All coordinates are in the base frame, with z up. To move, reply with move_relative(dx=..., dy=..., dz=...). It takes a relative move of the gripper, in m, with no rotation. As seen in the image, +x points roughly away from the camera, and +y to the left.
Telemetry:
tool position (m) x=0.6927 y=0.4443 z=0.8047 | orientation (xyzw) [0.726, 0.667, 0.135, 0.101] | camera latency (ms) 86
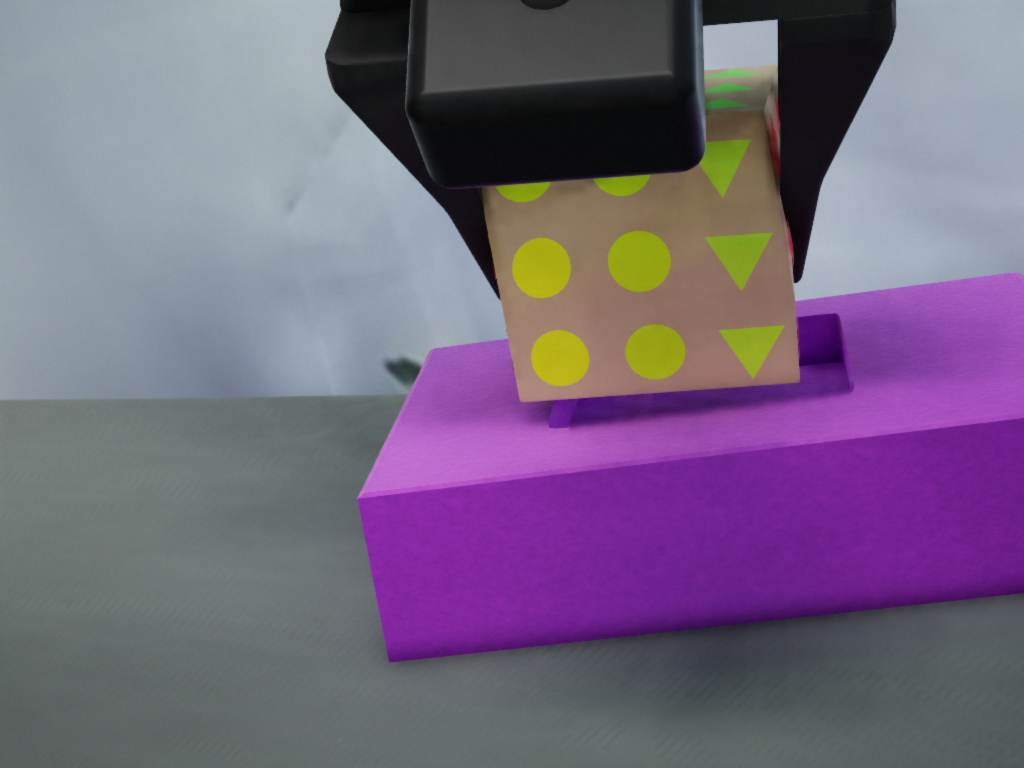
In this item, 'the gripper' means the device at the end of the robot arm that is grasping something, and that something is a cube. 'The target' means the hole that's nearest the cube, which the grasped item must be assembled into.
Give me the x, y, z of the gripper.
x=0.6927 y=0.4443 z=0.8047
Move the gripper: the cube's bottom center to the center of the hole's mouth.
move_relative(dx=-0.0006, dy=-0.0082, dz=-0.0041)
